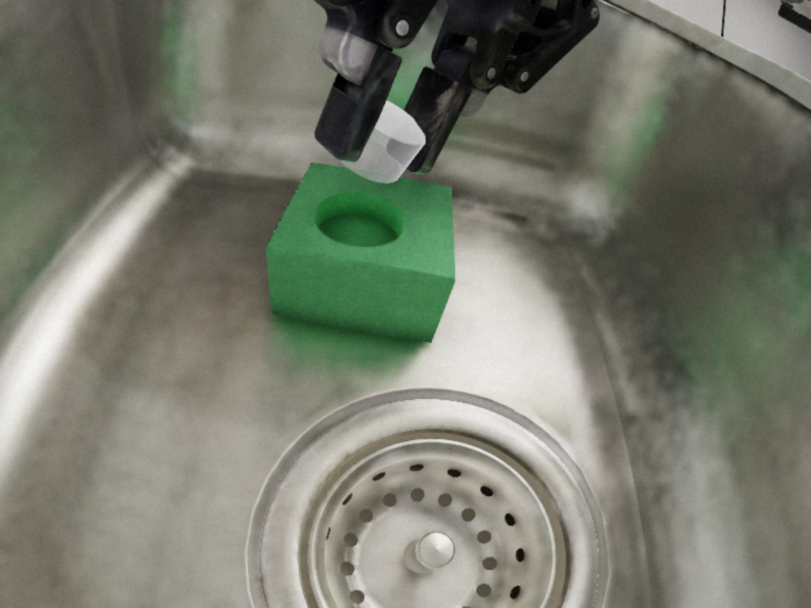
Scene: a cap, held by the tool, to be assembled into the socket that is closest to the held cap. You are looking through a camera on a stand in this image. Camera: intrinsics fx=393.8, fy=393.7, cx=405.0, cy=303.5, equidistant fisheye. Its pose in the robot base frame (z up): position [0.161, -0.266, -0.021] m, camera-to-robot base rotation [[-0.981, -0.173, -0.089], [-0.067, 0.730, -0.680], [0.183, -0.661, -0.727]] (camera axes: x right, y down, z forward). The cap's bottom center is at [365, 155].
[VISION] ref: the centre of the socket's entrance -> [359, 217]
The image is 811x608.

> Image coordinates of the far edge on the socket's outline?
[363, 192]
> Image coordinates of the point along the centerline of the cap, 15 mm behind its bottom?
[386, 123]
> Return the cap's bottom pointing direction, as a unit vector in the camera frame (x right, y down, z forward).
[-0.54, 0.53, 0.65]
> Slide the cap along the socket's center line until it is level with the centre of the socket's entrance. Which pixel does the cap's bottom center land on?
[359, 197]
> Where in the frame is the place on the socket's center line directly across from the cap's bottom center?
[366, 173]
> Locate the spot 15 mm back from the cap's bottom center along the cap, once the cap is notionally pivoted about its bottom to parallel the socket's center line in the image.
[371, 117]
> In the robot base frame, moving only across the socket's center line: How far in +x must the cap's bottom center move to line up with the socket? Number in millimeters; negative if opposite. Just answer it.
-2.3
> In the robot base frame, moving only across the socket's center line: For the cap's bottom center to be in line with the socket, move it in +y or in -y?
+y
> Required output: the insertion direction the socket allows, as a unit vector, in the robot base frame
[0.00, 0.00, -1.00]
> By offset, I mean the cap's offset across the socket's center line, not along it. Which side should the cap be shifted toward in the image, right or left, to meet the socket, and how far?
Right, 1.1 mm
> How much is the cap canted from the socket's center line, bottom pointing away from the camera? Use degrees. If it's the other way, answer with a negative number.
+3
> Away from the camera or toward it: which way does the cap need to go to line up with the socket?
toward
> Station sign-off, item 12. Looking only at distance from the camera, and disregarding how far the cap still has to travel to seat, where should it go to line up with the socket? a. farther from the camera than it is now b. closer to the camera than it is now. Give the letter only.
b
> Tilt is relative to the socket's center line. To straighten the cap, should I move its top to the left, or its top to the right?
Top to the left
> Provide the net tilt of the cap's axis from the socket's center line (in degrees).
22 degrees
